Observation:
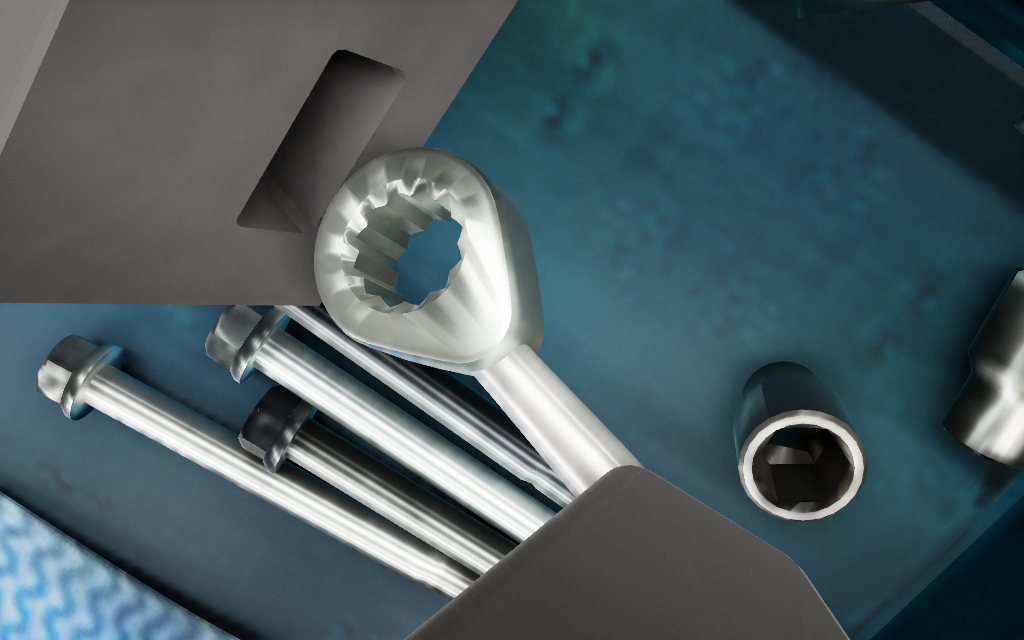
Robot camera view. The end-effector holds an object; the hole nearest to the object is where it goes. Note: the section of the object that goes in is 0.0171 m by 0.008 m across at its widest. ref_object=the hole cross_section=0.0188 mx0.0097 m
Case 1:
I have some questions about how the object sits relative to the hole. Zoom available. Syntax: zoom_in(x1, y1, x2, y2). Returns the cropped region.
zoom_in(200, 10, 790, 600)
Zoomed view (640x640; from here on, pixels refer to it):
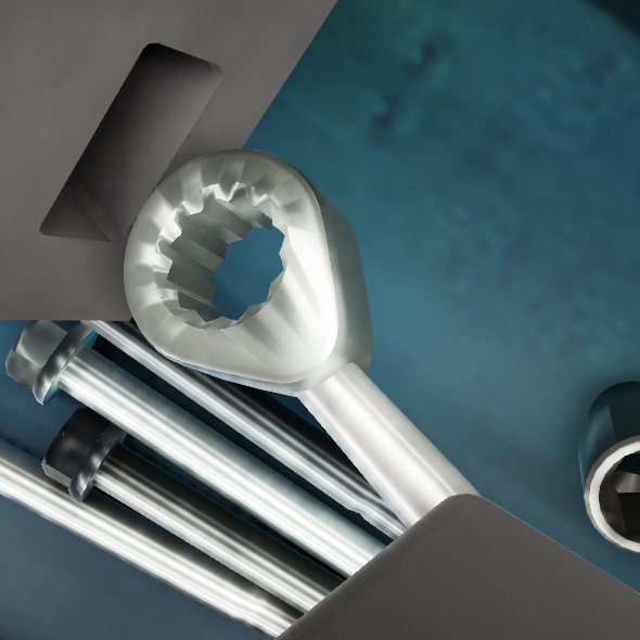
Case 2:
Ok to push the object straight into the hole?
Not yet. Roll the object 16° counterclockwise, as seen from its back end. Then slide it straight in.
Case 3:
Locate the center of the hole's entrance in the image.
[133, 150]
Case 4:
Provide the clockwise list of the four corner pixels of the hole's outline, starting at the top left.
[148, 39], [228, 68], [120, 243], [35, 234]
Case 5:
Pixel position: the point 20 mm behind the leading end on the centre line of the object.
[337, 371]
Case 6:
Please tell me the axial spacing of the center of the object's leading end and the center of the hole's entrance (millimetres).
6.8
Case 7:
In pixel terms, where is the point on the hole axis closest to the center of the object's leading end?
[179, 201]
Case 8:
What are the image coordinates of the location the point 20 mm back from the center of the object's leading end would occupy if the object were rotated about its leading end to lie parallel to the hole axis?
[338, 370]
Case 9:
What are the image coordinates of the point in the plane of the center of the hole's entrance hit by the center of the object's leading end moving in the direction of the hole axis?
[134, 150]
